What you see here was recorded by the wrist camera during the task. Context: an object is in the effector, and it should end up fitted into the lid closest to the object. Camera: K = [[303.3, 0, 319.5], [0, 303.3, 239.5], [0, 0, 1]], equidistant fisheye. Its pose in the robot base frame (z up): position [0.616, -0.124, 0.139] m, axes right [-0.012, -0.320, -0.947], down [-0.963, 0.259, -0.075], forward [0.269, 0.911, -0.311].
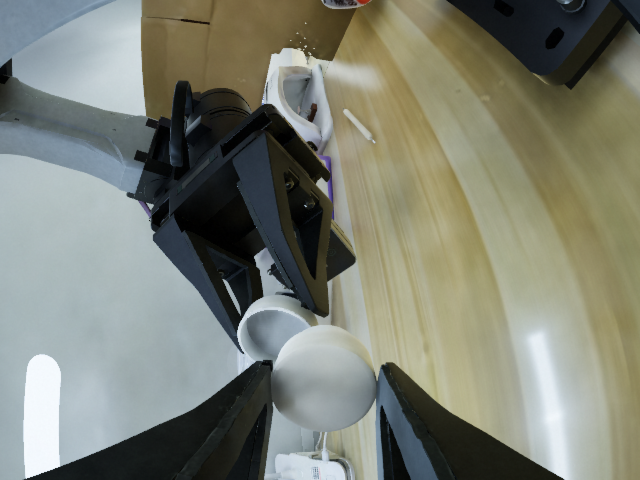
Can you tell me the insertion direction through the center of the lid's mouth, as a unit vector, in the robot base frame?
[0.54, 0.77, -0.35]
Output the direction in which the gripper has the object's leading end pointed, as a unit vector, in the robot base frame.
[0.33, 0.88, -0.35]
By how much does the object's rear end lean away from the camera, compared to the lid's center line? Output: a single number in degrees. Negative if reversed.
-14.0
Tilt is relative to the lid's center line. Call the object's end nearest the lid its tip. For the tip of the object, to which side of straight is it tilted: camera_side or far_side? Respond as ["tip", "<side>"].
["tip", "far_side"]
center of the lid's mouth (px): [276, 342]
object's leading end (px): [325, 359]
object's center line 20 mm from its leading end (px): [323, 386]
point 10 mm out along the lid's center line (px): [271, 357]
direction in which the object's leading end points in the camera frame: [0.05, -0.06, 1.00]
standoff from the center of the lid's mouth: 8.1 mm
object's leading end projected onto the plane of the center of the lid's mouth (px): [326, 347]
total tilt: 14.1 degrees
